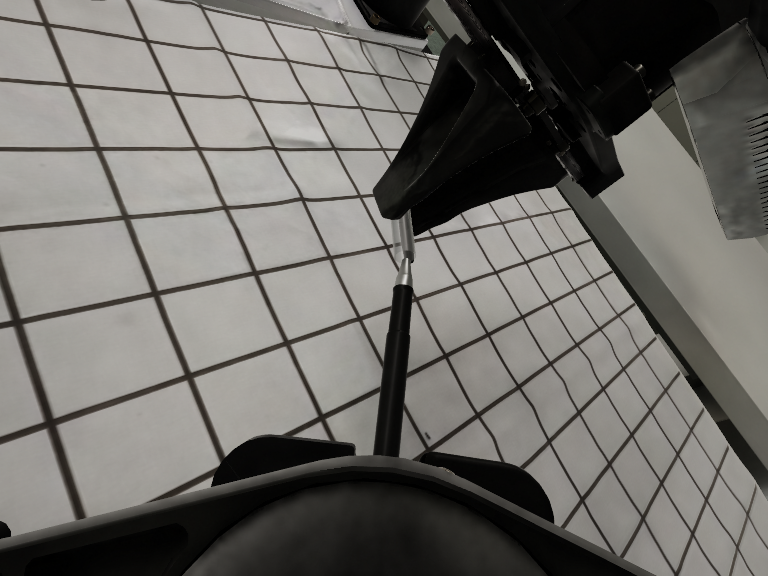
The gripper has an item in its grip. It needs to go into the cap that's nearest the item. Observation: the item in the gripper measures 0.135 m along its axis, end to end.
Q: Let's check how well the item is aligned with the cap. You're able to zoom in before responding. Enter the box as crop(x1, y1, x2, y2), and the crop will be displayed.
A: crop(350, 220, 450, 320)
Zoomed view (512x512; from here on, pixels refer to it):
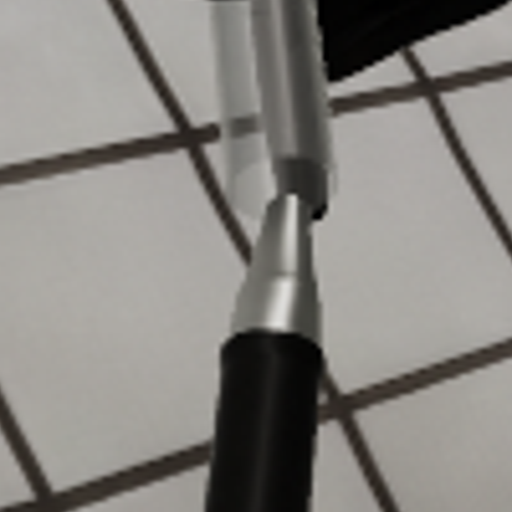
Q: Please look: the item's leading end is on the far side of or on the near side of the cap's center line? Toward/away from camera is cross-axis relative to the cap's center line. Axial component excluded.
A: Near side
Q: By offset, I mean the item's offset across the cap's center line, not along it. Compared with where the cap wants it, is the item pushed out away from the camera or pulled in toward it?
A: Pulled in
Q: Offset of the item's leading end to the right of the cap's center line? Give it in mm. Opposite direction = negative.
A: 0.4
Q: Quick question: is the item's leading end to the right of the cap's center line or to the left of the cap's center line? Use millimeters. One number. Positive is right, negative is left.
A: 0.4
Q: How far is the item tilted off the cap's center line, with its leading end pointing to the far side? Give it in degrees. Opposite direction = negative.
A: 3
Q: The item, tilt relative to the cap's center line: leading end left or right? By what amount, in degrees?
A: Right, 10 degrees
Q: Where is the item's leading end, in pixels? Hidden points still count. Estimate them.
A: (288, 204)
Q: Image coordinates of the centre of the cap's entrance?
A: (282, 189)
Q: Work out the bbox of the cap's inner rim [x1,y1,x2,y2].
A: [230, 158, 334, 219]
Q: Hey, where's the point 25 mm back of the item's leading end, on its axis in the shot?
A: (262, 460)
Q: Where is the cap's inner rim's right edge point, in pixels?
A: (334, 183)
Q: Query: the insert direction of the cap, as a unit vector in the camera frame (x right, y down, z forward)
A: [-0.07, -0.85, 0.52]
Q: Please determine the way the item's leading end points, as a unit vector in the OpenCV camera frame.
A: [0.11, -0.83, 0.54]
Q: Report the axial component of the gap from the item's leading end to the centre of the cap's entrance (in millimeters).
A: 4.1 mm
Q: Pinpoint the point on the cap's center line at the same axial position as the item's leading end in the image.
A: (286, 228)
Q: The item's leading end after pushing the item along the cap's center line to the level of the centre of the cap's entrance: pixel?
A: (284, 165)
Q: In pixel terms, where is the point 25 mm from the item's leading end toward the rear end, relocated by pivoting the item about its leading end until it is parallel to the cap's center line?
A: (318, 465)
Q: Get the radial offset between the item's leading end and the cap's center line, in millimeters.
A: 3.5 mm
